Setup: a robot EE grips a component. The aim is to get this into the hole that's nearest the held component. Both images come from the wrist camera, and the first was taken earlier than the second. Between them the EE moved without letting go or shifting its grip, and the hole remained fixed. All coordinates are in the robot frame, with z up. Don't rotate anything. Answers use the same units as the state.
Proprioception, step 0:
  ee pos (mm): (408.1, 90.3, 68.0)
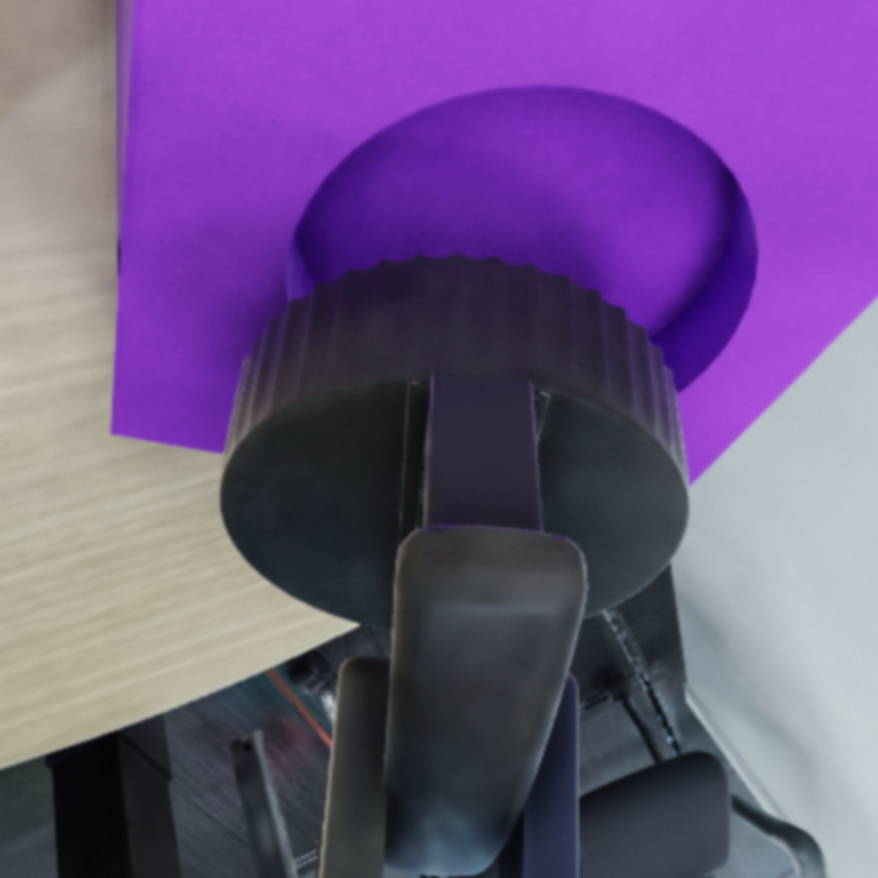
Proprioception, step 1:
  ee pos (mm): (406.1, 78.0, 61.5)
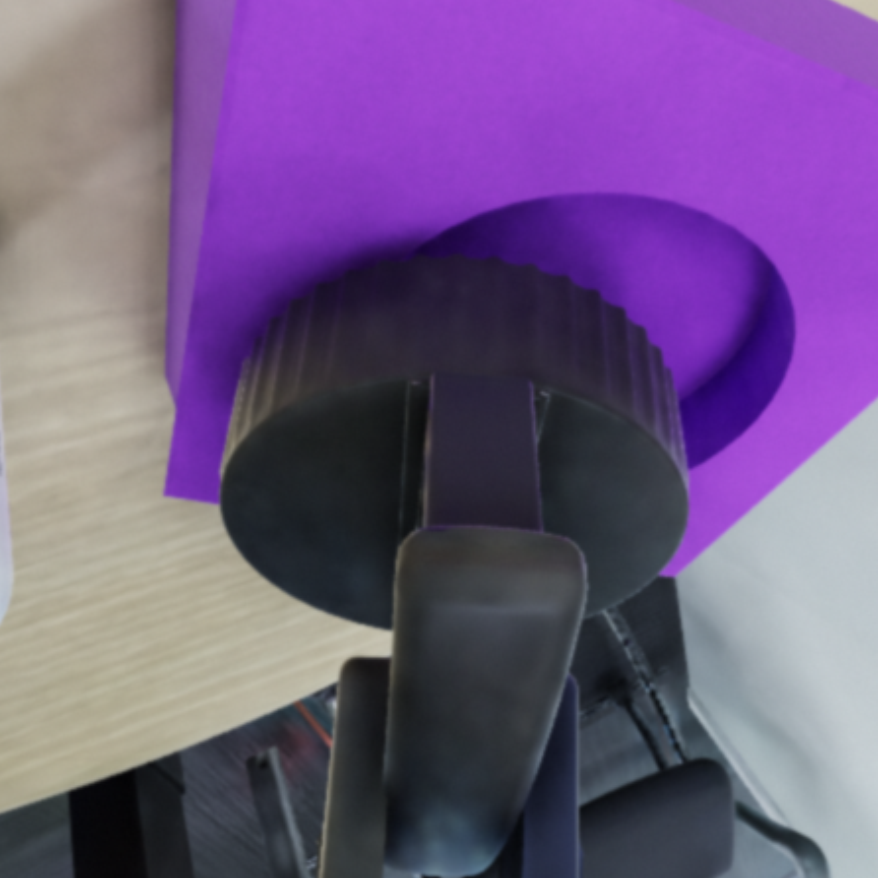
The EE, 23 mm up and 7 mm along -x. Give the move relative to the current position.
(-7.0, 0.0, 23.0)
